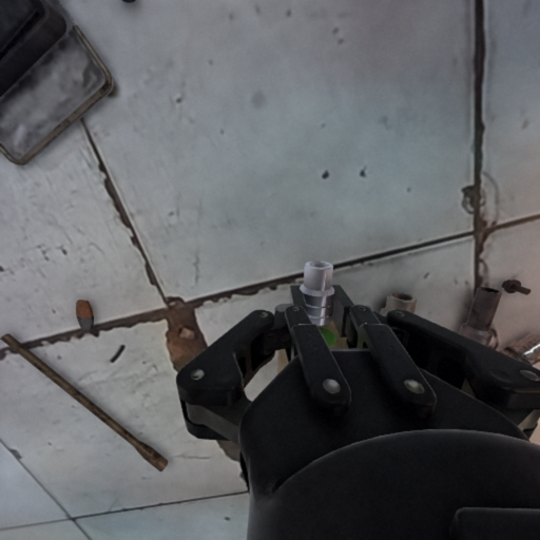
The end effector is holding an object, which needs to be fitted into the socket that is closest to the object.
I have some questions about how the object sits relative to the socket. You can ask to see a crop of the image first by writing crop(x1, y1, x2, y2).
crop(240, 230, 380, 370)
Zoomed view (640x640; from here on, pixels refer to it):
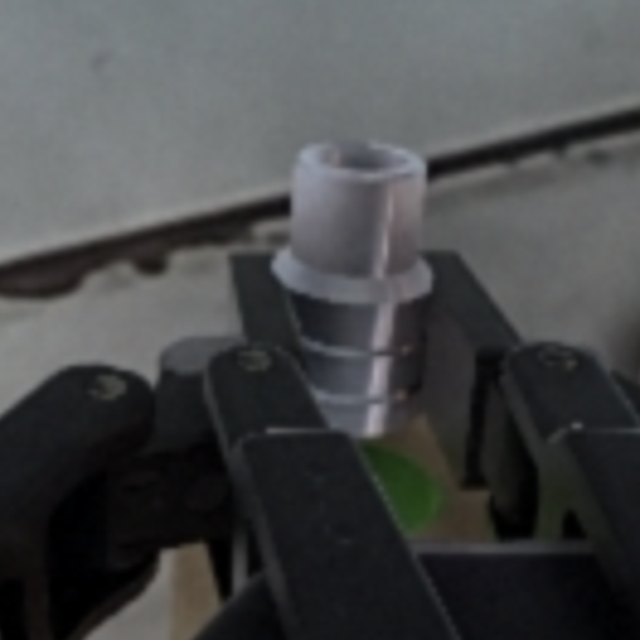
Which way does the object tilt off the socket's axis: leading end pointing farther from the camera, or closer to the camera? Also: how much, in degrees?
0 degrees
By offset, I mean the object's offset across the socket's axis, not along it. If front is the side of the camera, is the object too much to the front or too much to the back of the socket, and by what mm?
Too much to the front, 4 mm.
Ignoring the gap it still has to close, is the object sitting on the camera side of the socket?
Yes
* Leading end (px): (342, 397)
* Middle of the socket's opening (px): (359, 485)
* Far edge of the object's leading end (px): (346, 361)
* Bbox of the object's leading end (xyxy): [264, 360, 423, 440]
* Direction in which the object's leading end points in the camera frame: [0.00, 0.95, 0.31]
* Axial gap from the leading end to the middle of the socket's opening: 19 mm
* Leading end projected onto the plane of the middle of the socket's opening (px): (335, 495)
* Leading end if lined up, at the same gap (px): (367, 388)
